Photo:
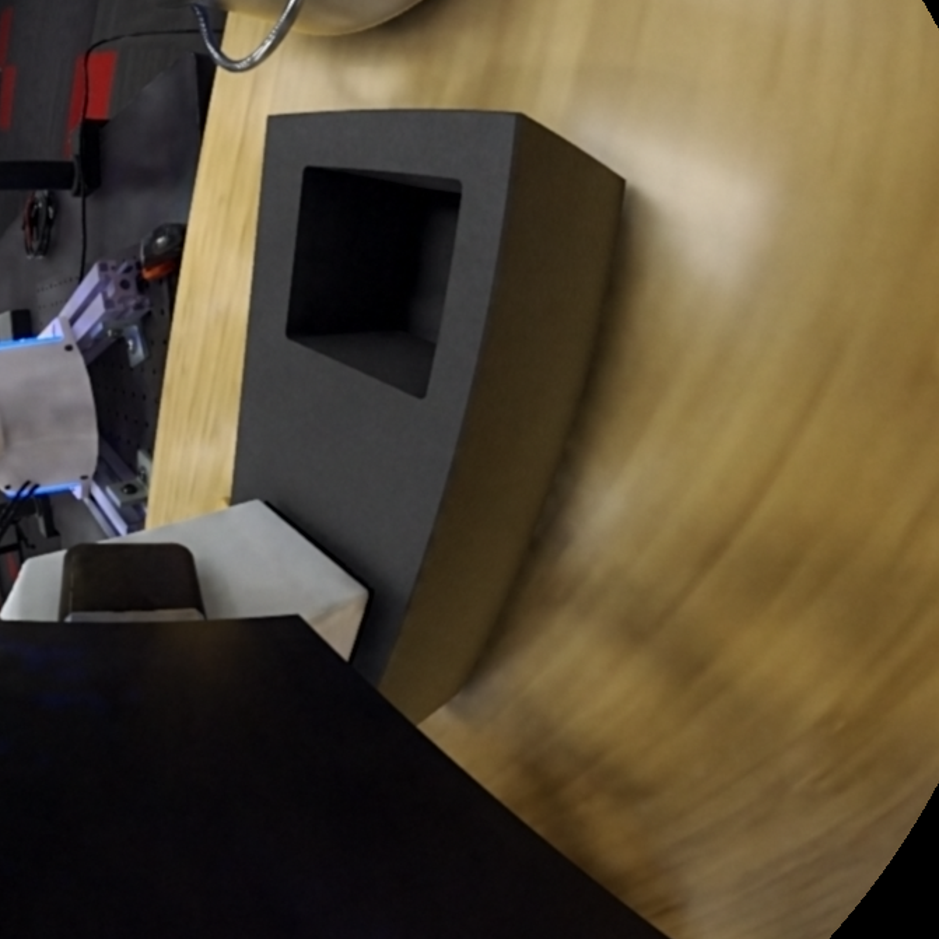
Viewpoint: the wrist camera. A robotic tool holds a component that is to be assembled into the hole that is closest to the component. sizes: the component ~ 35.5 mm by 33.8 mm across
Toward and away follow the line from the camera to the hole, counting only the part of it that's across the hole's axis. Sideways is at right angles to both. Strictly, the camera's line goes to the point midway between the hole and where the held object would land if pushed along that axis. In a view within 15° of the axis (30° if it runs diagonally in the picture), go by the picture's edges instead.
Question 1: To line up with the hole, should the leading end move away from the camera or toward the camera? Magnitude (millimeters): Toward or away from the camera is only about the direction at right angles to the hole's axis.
Away, 4.6 mm
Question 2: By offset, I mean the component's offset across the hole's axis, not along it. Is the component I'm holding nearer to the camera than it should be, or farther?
It's nearer than it should be.
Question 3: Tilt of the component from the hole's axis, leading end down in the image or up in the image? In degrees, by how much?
0°
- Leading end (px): [296, 602]
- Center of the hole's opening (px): [302, 600]
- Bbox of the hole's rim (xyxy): [249, 498, 376, 699]
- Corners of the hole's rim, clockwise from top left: [264, 498], [376, 588], [339, 699], [249, 607]
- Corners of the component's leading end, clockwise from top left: [257, 496], [371, 591], [334, 704], [243, 608]
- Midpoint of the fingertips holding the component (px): [133, 631]
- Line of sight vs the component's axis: 58°
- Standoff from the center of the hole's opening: 4.6 mm
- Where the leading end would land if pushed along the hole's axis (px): [312, 595]
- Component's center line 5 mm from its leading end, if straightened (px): [278, 610]
